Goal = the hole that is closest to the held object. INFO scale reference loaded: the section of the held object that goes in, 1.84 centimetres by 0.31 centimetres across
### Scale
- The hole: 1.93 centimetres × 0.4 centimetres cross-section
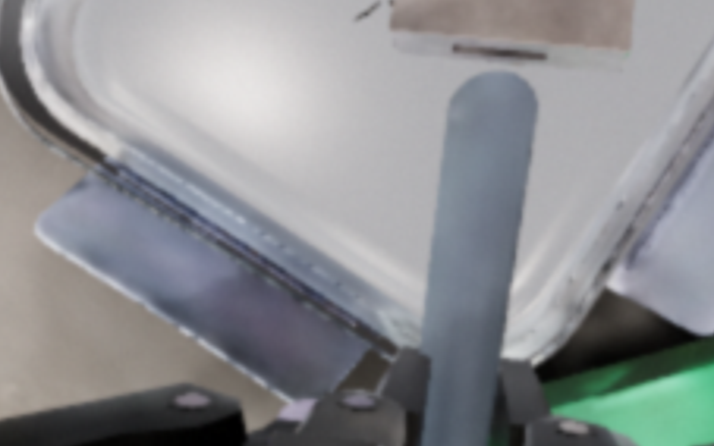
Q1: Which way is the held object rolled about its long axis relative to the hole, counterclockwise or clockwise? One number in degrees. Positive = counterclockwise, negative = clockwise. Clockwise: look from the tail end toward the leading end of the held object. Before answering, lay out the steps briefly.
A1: Across its leading end, its midline runs from (472, 73) to (521, 71)
Matched to the hole, that would run from (471, 70) to (522, 74)
So it's rolled about 15° counterclockwise
So: 15

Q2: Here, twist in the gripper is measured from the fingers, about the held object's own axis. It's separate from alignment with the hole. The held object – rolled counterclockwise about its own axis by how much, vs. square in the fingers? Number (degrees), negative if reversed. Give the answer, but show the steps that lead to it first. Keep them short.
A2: Across its leading end, its midline runs from (472, 73) to (521, 71)
Square in the fingers, that would run from (471, 69) to (522, 75)
So it's rolled about 19° counterclockwise
So: 19

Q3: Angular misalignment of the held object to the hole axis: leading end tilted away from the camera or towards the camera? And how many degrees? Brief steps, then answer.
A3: If it were straight, the held object would be seen about 68° from end-on
It's seen about 63° from end-on
Its tail end leans 68 - 63 = 5° towards the camera, so its leading end points away from the camera
So: 5 deg away

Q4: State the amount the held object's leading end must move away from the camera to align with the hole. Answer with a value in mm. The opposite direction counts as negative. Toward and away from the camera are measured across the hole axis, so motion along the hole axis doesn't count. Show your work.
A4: Leading end at (496, 72), hole at (499, 52)
Gap along the axis ≈ 4.2 mm
Pushed straight in, it lands at (499, 53)
Its miss has a component of 0.8 px away from the camera
Scale that way ≈ 1.97 px/mm
Offset = 0.8 / 1.97 = 0.4 mm
So: -0.4
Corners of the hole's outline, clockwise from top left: (451, 44), (546, 53), (545, 60), (453, 52)
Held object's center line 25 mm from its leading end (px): (483, 188)
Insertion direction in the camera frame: [0.12, -0.97, 0.21]
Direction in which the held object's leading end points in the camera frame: [0.11, -0.95, 0.29]
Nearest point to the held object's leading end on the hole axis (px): (496, 71)
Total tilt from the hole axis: 5 deg
